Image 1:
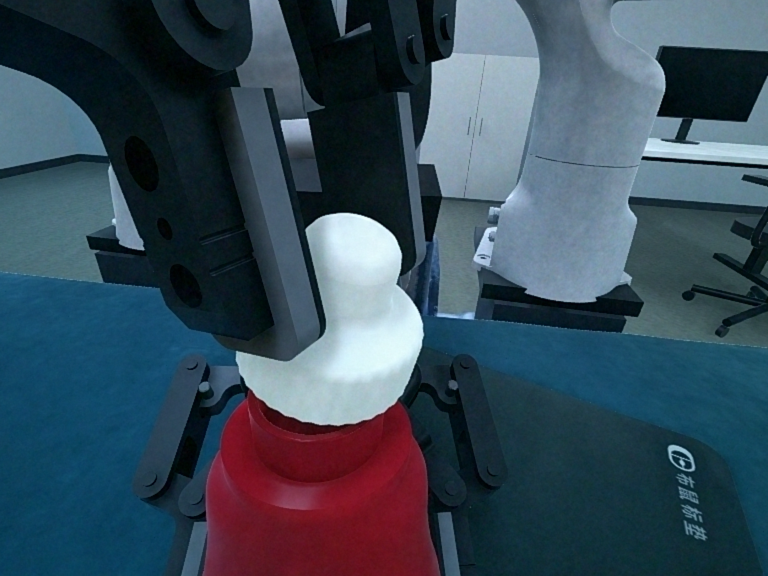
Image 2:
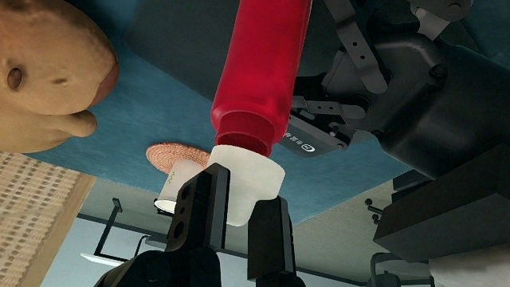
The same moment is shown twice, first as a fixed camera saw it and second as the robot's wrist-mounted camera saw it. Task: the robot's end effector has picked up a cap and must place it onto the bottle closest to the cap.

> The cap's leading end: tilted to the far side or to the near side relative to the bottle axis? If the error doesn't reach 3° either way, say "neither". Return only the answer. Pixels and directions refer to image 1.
far side
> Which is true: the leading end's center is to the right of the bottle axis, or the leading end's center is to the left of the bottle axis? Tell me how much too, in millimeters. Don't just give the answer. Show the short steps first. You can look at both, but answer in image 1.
Leading end at [326, 351], bottle at [318, 386]
Gap along the axis ≈ 6.2 mm
Pushed straight on, it lands at [327, 372]
Its miss has a component of 9.2 px right
Scale that way ≈ 4.45 px/mm
Offset = 9.2 / 4.45 = 2.1 mm
Answer: 2.1 mm right
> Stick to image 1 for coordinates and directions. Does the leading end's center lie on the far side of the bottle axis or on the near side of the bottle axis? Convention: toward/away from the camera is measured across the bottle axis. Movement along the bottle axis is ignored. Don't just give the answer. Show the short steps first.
Image 1: leading end at [326, 351], bottle at [318, 386]
Image 2: leading end at [248, 161], bottle at [242, 147]
Let g be the gap along the axis, d the offset away from image 1's camera, and s the offset to the right in image 1
s ≈ 2.1 mm
In image 1 it looks 7.6 mm out along the axis: 0.74 g + 0.67 d - 0.01 s = 7.6
In image 2 it looks 4.7 mm across the axis (right is positive): 1.0 d + 0.08 s = 4.7
Solving: g = 6.2 mm, d = 4.5 mm
Answer: far side
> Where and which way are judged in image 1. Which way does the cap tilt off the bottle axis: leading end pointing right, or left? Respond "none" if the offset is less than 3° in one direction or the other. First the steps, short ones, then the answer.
Leading end at [326, 351]
30 mm back along its center line: [355, 236]
If it were straight, that would be at [324, 223]
The difference has a component of 29.5 px right
At about 5.39 px/mm, that's 29.5 / 5.39 = 5.5 mm
Its rear end leans asin(5.5 / 30) = 11° that way, so its leading end points left
Answer: left
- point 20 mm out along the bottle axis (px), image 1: [316, 309]
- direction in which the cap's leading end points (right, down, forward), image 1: [-0.26, 0.79, 0.55]
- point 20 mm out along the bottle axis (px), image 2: [234, 183]
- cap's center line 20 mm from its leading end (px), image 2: [235, 198]
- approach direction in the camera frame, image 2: [0.18, -0.85, 0.50]
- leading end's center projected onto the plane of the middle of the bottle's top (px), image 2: [251, 151]
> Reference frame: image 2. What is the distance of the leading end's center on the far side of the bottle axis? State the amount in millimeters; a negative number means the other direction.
1.8
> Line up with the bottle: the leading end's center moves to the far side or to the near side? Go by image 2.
near side
